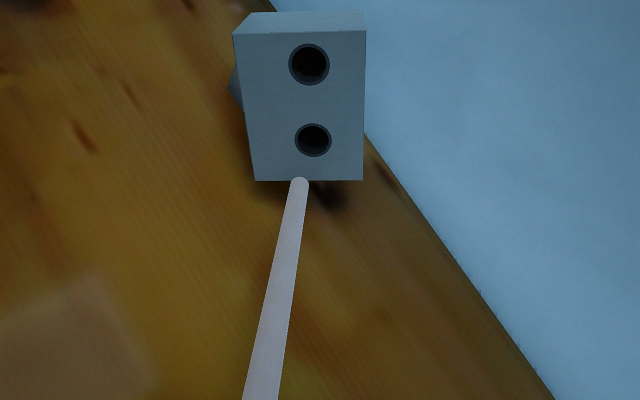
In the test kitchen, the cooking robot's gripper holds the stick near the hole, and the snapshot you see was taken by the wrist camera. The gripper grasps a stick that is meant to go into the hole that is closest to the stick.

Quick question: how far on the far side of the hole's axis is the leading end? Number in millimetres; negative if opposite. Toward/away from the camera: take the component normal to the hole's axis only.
9.4

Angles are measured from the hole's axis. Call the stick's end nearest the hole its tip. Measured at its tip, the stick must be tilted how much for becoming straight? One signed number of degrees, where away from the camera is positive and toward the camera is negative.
-4°

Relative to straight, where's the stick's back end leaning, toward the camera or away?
It's leaning toward the camera.
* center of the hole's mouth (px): (313, 140)
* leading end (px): (299, 184)
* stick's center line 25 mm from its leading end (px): (293, 220)
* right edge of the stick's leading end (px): (308, 185)
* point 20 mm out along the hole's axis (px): (309, 164)
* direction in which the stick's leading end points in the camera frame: [0.05, -0.53, 0.85]
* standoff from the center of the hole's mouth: 20.1 mm
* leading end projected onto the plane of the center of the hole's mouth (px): (304, 158)
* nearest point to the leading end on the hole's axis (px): (309, 164)
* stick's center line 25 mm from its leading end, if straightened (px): (292, 224)
